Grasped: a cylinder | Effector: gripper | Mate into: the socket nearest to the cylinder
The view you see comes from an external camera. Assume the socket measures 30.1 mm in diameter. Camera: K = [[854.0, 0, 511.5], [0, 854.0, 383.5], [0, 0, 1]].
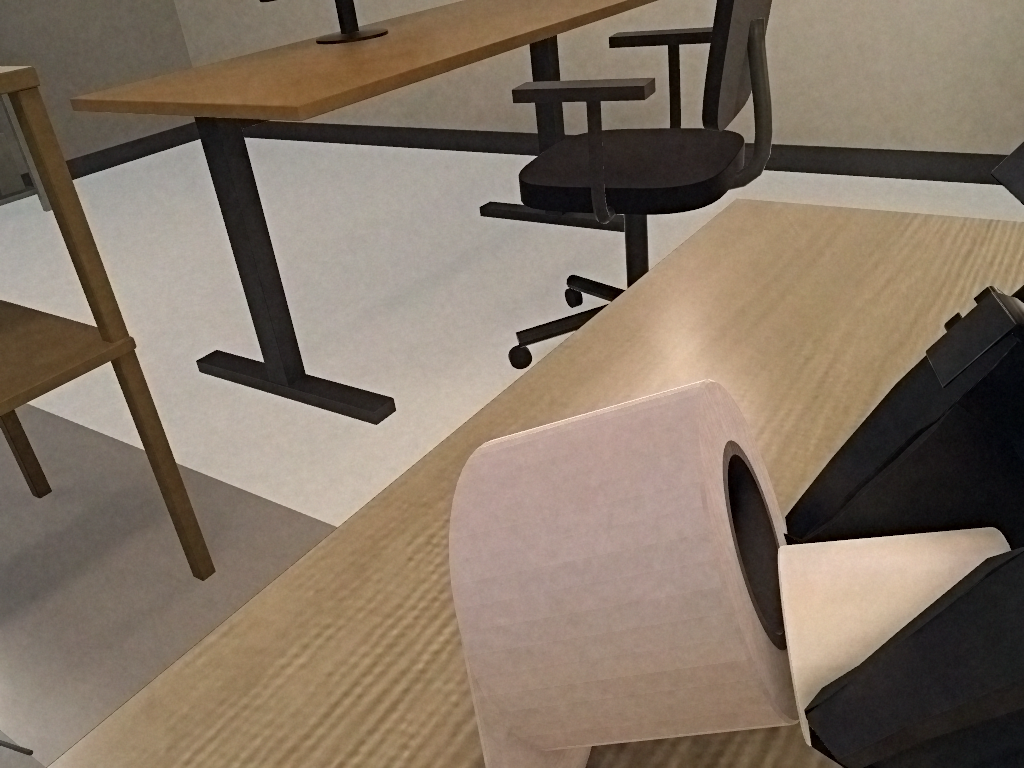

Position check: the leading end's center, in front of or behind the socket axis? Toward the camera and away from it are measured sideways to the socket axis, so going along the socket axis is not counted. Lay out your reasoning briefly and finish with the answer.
Leading end at x=792, y=642, socket at x=758, y=541
Gap along the axis ≈ 3.2 mm
Pushed straight in, it lands at x=771, y=646
Its miss has a component of 11.8 px toward the viewer
Scale that way ≈ 1.33 px/mm
Offset = 11.8 / 1.33 = 8.9 mm
Answer: in front
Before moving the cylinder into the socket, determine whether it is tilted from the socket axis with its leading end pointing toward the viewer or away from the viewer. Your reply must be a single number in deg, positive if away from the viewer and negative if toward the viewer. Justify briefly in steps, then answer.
Leading end at x=792, y=642
10 mm back along its center line: x=863, y=639
If it were straight, that would be at x=861, y=633
The difference has a component of 1.2 px away from the viewer
At about 0.94 px/mm, that's 1.2 / 0.94 = 1.3 mm
Its back end leans asin(1.3 / 10) = 7° that way, so its leading end points toward the viewer
Answer: -7
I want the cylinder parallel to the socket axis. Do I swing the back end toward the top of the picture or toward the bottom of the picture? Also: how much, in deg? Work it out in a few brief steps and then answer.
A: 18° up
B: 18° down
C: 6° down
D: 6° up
Leading end at x=792, y=642
10 mm back along its center line: x=863, y=639
If it were straight, that would be at x=861, y=633
The difference has a component of 7.0 px toward the bottom of the picture
At about 7.24 px/mm, that's 7.0 / 7.24 = 1.0 mm
Its back end leans asin(1.0 / 10) = 6° that way, so its leading end points toward the top of the picture
Answer: D
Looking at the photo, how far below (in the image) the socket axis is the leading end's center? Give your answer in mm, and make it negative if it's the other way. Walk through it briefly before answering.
Leading end at x=792, y=642, socket at x=758, y=541
Gap along the axis ≈ 3.2 mm
Pushed straight in, it lands at x=771, y=646
Its miss has a component of 104.9 px toward the bottom of the picture
Scale that way ≈ 6.51 px/mm
Offset = 104.9 / 6.51 = 16.1 mm
Answer: 16.1
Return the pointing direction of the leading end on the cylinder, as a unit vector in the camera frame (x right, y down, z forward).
[-0.93, 0.15, 0.32]
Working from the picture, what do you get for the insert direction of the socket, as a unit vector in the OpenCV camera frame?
[-0.87, 0.27, 0.41]
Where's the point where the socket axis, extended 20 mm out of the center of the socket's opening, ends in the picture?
x=883, y=517
